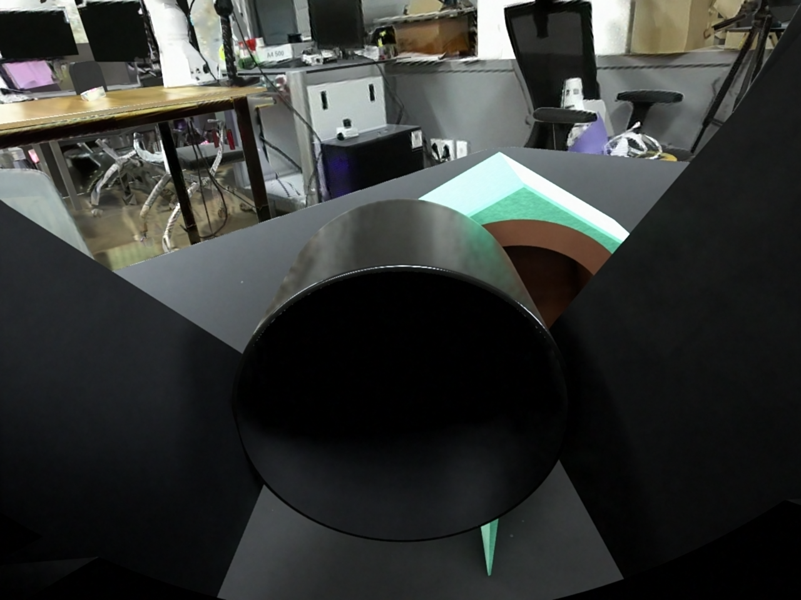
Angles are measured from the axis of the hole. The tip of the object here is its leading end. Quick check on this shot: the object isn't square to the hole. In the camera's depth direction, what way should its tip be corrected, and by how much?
Toward the camera, 2°
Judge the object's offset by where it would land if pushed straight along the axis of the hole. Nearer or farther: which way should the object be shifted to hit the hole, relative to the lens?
Farther
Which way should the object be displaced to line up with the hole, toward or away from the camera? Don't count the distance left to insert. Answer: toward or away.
away
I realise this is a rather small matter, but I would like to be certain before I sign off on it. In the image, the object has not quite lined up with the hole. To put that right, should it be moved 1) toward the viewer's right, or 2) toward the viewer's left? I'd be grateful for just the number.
1
